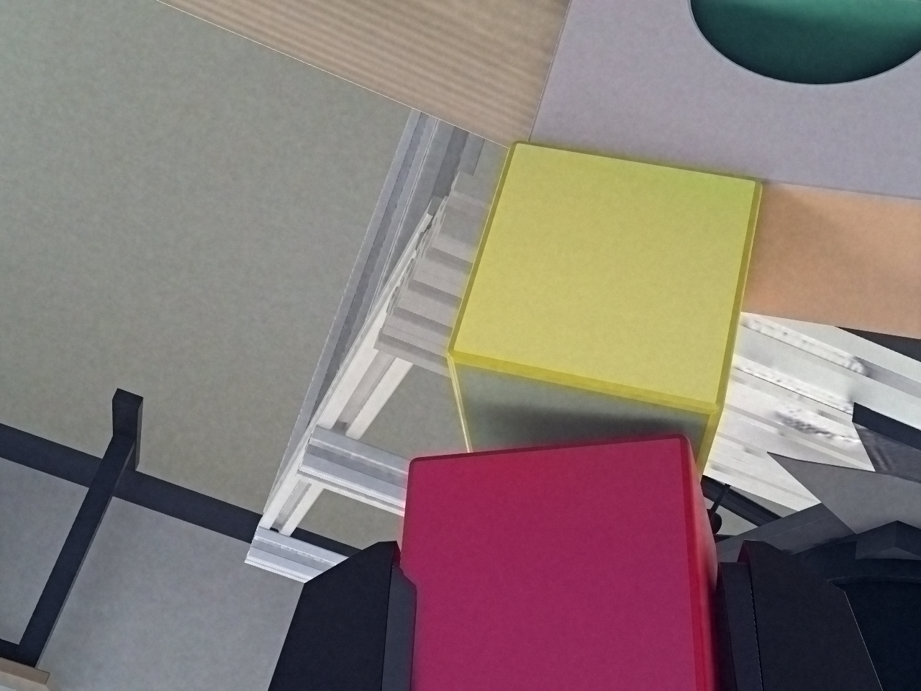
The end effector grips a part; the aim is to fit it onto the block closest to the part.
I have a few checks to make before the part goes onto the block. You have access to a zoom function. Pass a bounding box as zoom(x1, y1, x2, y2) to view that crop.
zoom(300, 241, 750, 691)
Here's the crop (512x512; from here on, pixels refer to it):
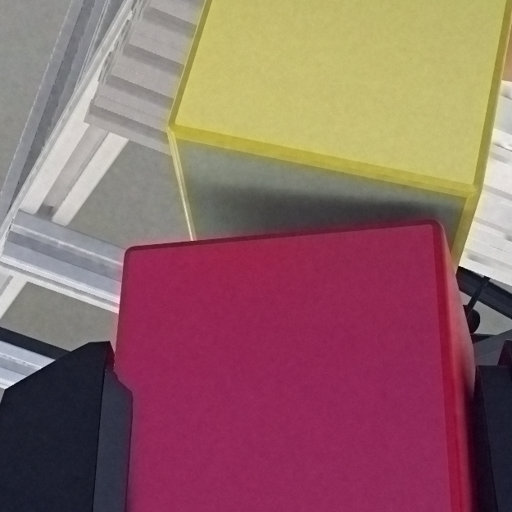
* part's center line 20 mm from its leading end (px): (307, 490)
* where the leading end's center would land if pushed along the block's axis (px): (318, 245)
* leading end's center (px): (307, 294)
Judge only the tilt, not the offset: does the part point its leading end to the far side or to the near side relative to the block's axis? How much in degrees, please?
far side, 7°
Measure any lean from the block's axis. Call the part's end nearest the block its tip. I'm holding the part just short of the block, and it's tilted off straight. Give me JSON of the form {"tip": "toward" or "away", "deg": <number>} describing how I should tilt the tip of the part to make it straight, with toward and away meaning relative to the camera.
{"tip": "toward", "deg": 7}
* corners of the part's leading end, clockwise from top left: (121, 243), (442, 213), (473, 339), (202, 356)
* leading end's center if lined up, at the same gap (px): (304, 276)
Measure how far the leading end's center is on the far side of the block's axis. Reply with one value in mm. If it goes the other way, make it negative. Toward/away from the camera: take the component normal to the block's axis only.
4.9
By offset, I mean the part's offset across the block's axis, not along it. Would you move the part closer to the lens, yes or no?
Yes
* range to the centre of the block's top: 12.3 cm
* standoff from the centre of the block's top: 5.5 mm
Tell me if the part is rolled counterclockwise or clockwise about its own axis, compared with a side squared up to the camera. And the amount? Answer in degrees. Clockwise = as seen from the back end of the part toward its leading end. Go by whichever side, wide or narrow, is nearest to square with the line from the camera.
counterclockwise, 12°
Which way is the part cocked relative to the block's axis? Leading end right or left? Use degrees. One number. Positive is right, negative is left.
-12
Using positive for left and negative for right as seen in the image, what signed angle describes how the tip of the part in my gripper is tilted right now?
12°
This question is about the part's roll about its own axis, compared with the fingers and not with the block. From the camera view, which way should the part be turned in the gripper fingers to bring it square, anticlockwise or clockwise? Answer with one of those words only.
clockwise
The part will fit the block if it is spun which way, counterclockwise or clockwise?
clockwise
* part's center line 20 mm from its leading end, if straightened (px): (261, 488)
